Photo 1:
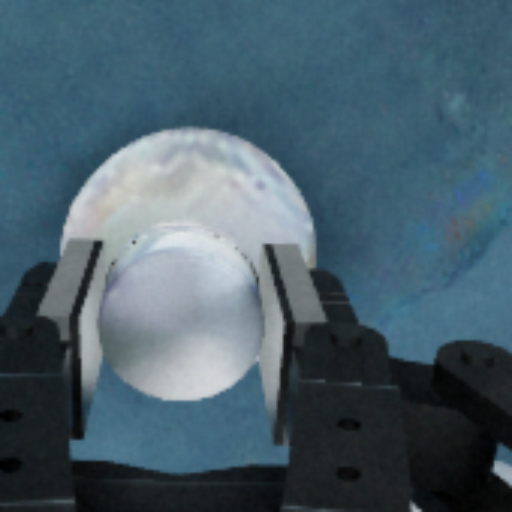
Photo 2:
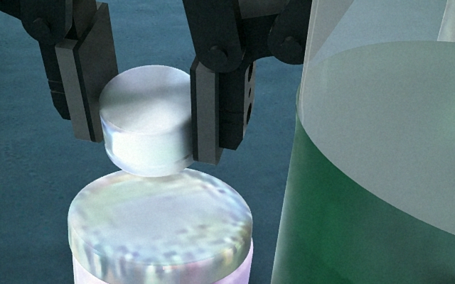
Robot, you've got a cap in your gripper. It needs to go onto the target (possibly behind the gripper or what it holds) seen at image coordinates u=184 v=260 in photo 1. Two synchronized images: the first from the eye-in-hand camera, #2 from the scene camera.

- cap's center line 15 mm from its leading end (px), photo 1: (180, 321)
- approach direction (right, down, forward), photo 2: [-0.07, 0.88, 0.47]
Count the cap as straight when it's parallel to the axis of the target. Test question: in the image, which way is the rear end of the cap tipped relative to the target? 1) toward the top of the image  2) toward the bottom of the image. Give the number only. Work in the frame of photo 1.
2
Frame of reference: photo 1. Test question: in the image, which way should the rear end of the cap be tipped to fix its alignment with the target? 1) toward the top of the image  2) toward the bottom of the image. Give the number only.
1
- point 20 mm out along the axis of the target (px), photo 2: (160, 152)
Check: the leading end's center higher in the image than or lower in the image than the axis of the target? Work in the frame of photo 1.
lower
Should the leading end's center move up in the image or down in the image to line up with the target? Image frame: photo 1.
up
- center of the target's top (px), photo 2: (158, 206)
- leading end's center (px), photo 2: (155, 142)
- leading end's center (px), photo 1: (182, 290)
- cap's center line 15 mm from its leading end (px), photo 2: (151, 105)
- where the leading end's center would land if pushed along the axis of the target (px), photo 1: (182, 278)
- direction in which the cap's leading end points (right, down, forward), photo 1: [0.04, -0.28, 0.96]
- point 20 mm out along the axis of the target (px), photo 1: (184, 267)
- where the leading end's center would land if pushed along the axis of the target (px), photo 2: (153, 212)
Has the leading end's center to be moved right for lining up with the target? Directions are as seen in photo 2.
yes
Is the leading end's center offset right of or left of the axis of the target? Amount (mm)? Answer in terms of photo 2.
left, 1.6 mm
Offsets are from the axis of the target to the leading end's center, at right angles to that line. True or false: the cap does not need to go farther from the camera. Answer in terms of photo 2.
False
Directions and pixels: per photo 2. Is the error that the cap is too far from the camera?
No
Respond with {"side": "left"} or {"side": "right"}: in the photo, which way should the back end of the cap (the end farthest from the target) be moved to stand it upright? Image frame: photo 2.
{"side": "right"}
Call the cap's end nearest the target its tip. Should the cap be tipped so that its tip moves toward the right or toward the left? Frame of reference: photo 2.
Its tip should move toward the left.
